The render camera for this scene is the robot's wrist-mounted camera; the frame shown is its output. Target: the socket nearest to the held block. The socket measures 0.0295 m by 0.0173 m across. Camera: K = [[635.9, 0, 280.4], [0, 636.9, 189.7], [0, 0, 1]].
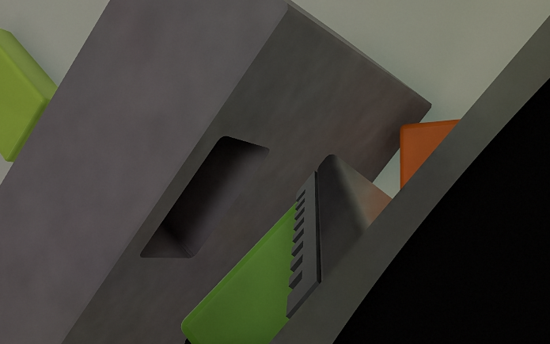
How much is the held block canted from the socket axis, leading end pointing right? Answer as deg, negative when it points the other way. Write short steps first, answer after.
Leading end at (264, 263)
10 mm back along its center line: (305, 310)
If it were straight, that would be at (306, 309)
The difference has a component of 1.4 px left
At about 6.78 px/mm, that's 1.4 / 6.78 = 0.2 mm
Its rear end leans asin(0.2 / 10) = 1° that way, so its leading end points right
Answer: +1

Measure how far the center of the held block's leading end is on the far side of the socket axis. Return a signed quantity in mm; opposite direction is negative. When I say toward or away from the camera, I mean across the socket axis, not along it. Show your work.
Leading end at (264, 263), socket at (206, 201)
Gap along the axis ≈ 25.5 mm
Pushed straight in, it lands at (171, 164)
Its miss has a component of 50.8 px towards the camera
Scale that way ≈ 2.94 px/mm
Offset = 50.8 / 2.94 = 17.3 mm
Answer: -17.3

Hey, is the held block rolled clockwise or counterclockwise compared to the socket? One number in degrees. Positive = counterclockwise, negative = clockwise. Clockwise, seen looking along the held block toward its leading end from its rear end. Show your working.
Across its leading end, its midline runs from (200, 329) to (328, 196)
Matched to the socket, that would run from (212, 329) to (320, 192)
So it's rolled about 13° clockwise
Answer: -13

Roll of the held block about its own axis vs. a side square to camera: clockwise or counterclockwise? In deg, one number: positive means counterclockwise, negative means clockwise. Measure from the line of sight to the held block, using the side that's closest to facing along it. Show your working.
Across its leading end, its midline runs from (200, 329) to (328, 196)
Square to the camera, that would run from (194, 327) to (332, 202)
So it's rolled about 10° counterclockwise
Answer: +10
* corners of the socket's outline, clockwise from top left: (222, 134), (271, 149), (193, 258), (137, 257)
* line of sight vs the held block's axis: 67°
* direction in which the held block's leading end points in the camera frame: [-0.63, -0.64, 0.45]
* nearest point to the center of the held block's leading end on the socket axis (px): (290, 291)
